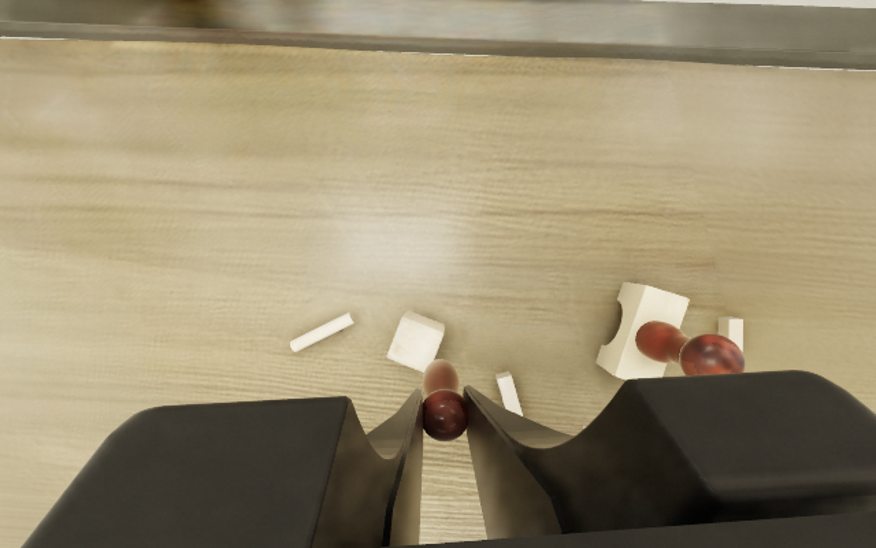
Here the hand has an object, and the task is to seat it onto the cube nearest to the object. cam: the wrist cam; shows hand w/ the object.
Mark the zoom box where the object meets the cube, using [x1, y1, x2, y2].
[320, 310, 520, 510]
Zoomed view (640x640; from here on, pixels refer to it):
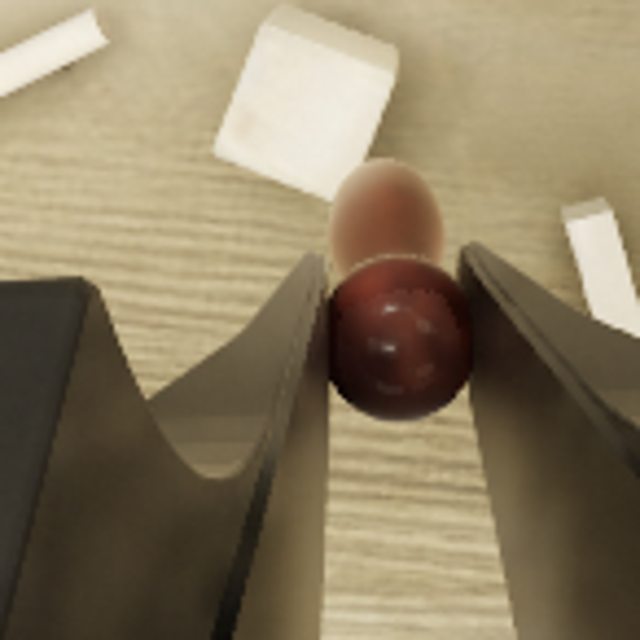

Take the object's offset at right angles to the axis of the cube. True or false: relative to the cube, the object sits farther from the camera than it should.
True

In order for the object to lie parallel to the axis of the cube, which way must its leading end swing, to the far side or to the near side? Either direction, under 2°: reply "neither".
near side

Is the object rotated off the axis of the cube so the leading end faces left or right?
left

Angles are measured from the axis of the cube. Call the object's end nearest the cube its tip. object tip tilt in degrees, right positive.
-2
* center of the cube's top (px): [303, 116]
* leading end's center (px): [383, 208]
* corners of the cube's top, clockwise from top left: [261, 23], [397, 76], [345, 209], [210, 156]
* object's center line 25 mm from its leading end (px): [389, 248]
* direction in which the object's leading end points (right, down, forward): [-0.03, 0.05, 1.00]
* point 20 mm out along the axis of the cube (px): [293, 145]

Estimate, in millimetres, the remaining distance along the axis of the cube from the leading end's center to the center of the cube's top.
Can't tell exactly from this far: roughly 18 to 42 mm. A closer look would help.
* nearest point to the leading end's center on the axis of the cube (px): [288, 158]
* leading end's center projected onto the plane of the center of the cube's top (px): [386, 160]
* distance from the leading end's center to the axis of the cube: 19 mm
